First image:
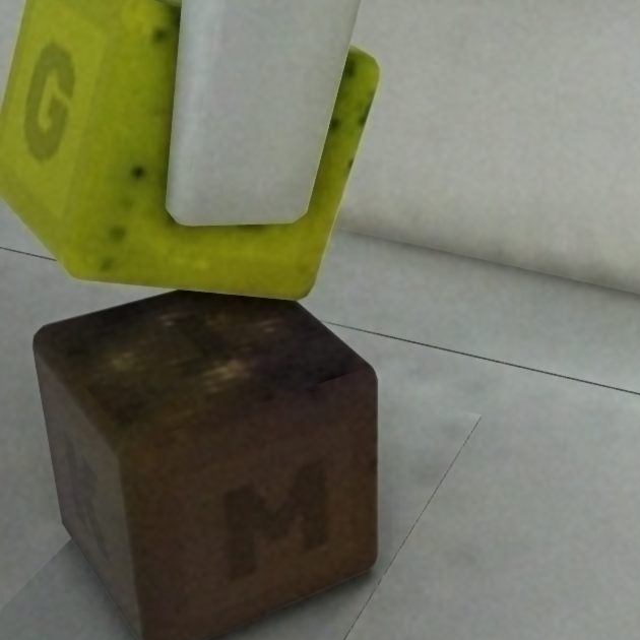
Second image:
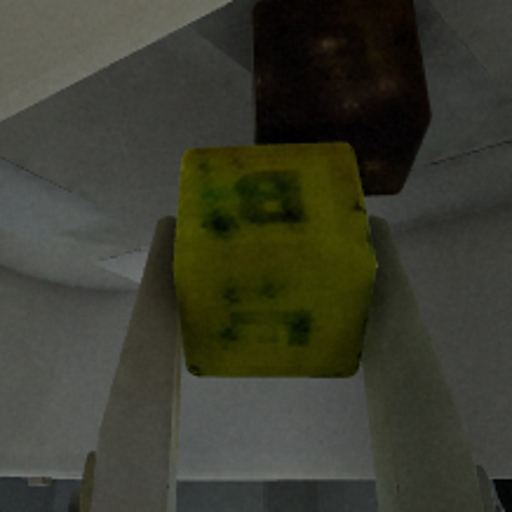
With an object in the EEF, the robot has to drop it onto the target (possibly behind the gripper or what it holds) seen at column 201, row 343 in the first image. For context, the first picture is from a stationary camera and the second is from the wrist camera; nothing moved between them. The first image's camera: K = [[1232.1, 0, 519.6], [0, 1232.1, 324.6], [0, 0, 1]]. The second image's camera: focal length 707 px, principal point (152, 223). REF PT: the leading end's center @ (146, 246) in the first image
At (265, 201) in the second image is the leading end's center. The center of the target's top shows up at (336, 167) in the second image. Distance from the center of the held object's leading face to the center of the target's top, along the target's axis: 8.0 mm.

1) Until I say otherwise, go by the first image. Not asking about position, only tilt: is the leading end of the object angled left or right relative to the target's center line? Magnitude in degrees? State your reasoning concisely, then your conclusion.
Leading end at (146, 246)
10 mm back along its center line: (164, 181)
If it were straight, that would be at (139, 181)
The difference has a component of 24.8 px right
At about 7.44 px/mm, that's 24.8 / 7.44 = 3.3 mm
Its tail end leans asin(3.3 / 10) = 19° that way, so its leading end points left
Answer: Left, 19°
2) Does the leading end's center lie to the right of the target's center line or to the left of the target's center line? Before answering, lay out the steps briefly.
Leading end at (146, 246), target at (201, 343)
Gap along the axis ≈ 8.0 mm
Pushed straight on, it lands at (151, 295)
Its miss has a component of 44.9 px left
Scale that way ≈ 7.32 px/mm
Offset = 44.9 / 7.32 = 6.1 mm
Answer: Left
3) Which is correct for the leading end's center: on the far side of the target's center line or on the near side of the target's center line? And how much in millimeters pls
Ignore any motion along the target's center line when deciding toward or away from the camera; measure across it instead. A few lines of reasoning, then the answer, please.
The first image: leading end at (146, 246), target at (201, 343)
The second image: leading end at (265, 201), target at (336, 167)
Let g be the gap along the axis, d the offset away from the first image's camera, and s the offset to the right in the first image
s ≈ -6.1 mm
In the first image it looks 14.5 mm out along the axis: 0.86 g + 0.51 d + 0.01 s = 14.5
In the second image it looks -16.3 mm across the axis (right is positive): -0.88 d + 0.48 s = -16.3
Solving: g = 7.9 mm, d = 15.2 mm
Answer: Far side, 15.2 mm
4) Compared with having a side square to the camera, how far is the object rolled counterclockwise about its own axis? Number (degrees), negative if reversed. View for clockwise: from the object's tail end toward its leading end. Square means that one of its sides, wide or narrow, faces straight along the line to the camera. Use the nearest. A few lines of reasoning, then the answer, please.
Across its leading end, its midline runs from (20, 231) to (256, 259)
Square to the camera, that would run from (15, 211) to (269, 279)
So it's rolled about 27° counterclockwise
Answer: 27
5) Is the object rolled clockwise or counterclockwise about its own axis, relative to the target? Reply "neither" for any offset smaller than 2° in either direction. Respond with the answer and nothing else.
neither
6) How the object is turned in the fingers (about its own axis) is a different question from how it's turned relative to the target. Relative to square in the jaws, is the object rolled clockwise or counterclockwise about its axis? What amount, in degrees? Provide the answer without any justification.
Counterclockwise, 2°
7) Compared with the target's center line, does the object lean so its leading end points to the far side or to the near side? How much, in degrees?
Near side, 8°
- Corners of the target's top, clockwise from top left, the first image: (29, 322), (260, 263), (378, 365), (126, 447)
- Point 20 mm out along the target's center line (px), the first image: (189, 210)
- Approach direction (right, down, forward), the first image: [-0.05, 0.87, 0.50]
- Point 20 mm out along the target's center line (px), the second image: (343, 247)
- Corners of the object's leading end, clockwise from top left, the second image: (182, 143), (353, 137), (339, 253), (193, 255)
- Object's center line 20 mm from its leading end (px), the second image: (269, 266)
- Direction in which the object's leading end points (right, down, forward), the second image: [0.08, -0.71, 0.70]
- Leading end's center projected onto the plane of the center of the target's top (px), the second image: (264, 171)
